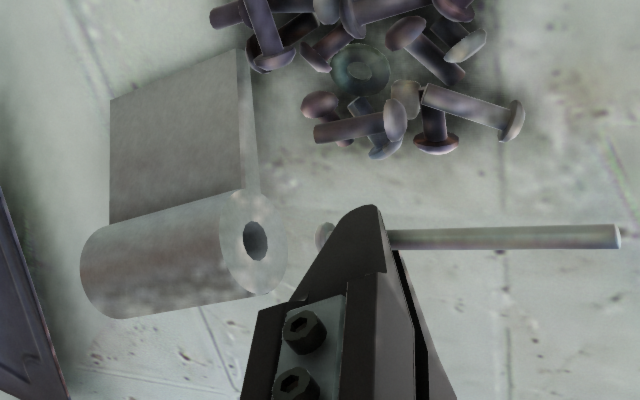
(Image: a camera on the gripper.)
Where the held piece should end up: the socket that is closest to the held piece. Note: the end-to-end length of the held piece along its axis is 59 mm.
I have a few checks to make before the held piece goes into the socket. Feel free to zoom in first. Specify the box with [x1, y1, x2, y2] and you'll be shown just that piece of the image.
[240, 90, 520, 370]
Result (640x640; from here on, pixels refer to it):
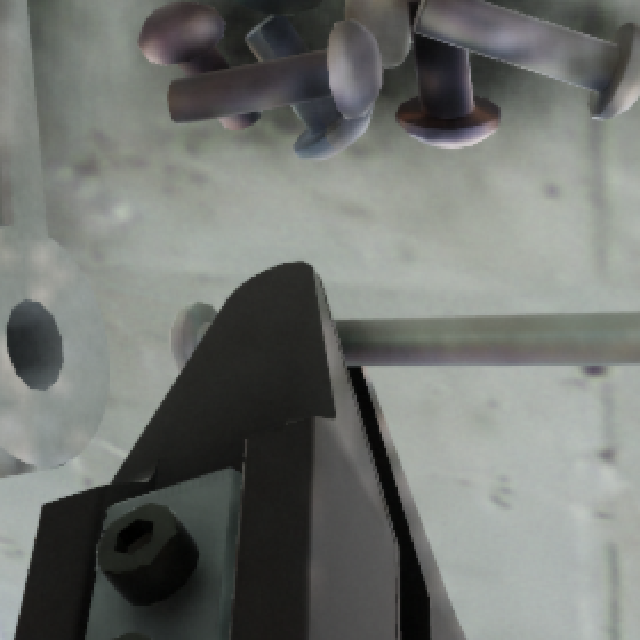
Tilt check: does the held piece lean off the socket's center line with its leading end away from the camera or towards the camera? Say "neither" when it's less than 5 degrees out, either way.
Away
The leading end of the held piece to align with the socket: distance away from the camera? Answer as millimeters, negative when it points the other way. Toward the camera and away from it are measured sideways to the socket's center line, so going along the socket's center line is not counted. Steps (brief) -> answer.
Leading end at x=183, y=341, socket at x=35, y=344
Gap along the axis ≈ 13.8 mm
Pushed straight in, it lands at x=59, y=367
Its miss has a component of 19.0 px away from the camera
Scale that way ≈ 6.82 px/mm
Offset = 19.0 / 6.82 = 2.8 mm
Answer: -2.8
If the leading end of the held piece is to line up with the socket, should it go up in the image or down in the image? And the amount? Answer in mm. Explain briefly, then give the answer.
Leading end at x=183, y=341, socket at x=35, y=344
Gap along the axis ≈ 13.8 mm
Pushed straight in, it lands at x=59, y=367
Its miss has a component of 27.7 px down in the image
Scale that way ≈ 11.04 px/mm
Offset = 27.7 / 11.04 = 2.5 mm
Answer: 2.5 mm up
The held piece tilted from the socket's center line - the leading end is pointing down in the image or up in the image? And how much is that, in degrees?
8 degrees up
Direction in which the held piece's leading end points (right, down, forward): [-0.73, 0.05, 0.68]
